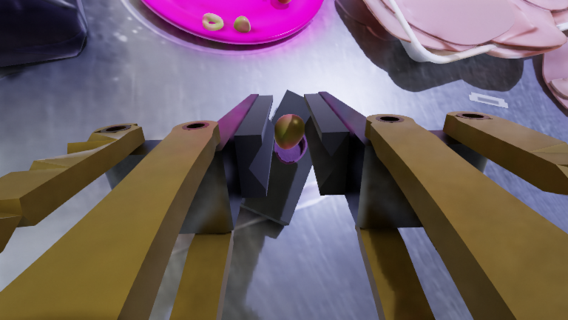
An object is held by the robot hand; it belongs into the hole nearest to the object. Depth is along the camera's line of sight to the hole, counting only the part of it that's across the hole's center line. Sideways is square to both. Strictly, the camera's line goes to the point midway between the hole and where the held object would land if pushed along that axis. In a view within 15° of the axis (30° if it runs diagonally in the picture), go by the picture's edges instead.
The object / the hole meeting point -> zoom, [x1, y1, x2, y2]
[240, 100, 340, 200]
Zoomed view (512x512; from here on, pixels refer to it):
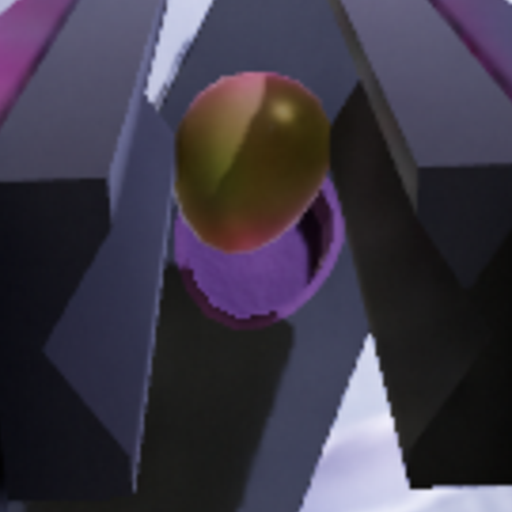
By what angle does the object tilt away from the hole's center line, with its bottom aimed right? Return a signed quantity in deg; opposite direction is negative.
-4
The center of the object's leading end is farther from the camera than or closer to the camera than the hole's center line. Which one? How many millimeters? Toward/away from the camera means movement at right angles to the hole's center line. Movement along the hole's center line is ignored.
2.6 mm closer
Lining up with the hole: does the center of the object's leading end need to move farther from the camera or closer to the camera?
Farther
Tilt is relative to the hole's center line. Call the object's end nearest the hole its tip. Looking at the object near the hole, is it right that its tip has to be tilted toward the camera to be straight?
Yes
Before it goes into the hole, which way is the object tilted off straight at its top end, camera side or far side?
Camera side
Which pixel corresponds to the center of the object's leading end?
(248, 167)
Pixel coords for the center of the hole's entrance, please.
(260, 237)
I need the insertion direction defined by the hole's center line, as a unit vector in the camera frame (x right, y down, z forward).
[-0.16, 0.28, 0.94]
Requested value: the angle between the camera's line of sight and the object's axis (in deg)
18
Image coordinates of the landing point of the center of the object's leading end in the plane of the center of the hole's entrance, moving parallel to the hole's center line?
(216, 236)
